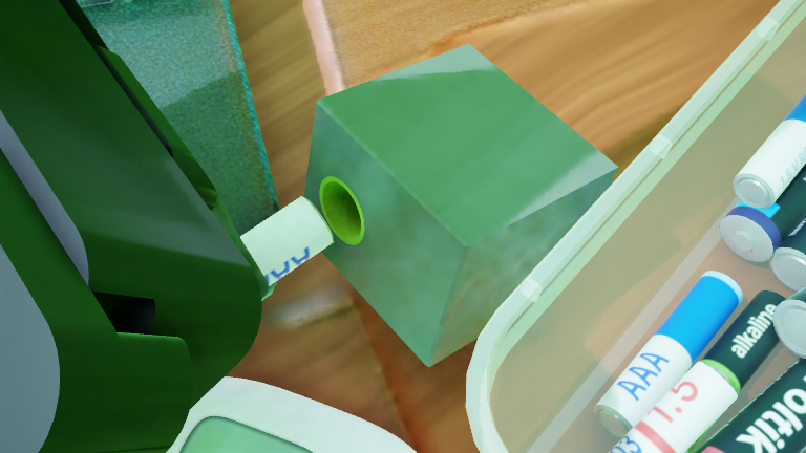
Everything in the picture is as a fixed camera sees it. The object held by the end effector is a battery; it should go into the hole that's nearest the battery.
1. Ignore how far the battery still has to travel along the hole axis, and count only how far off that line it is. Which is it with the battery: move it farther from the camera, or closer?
Move it closer to the camera, 2.3 mm.

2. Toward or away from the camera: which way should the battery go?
Toward the camera

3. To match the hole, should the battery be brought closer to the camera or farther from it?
Closer

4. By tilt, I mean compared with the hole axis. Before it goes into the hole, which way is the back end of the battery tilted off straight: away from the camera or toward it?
The back end is tilted 19° away from the camera.

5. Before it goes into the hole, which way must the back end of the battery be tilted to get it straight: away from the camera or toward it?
The back end must be tilted 19° toward the camera.

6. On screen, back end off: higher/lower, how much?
Lower, 9°
